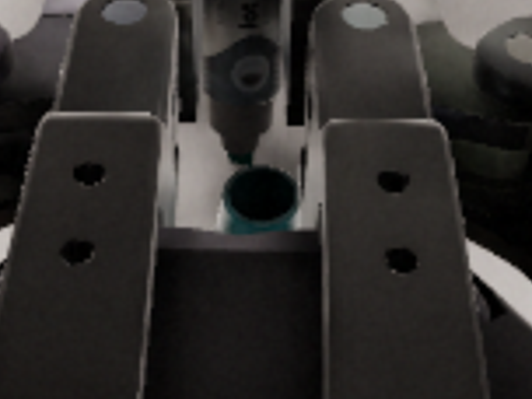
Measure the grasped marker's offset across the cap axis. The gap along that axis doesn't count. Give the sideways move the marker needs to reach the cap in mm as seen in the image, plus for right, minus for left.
+4.0 mm

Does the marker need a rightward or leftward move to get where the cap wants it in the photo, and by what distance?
Rightward, 4.0 mm

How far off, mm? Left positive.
4.0 mm

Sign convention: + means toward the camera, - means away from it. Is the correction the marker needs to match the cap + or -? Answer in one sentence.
The correction is -.

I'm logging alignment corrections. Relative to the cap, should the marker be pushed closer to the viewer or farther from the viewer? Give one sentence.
It should be pushed farther from the viewer.

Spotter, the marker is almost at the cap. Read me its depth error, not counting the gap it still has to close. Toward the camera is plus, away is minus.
+2.0 mm
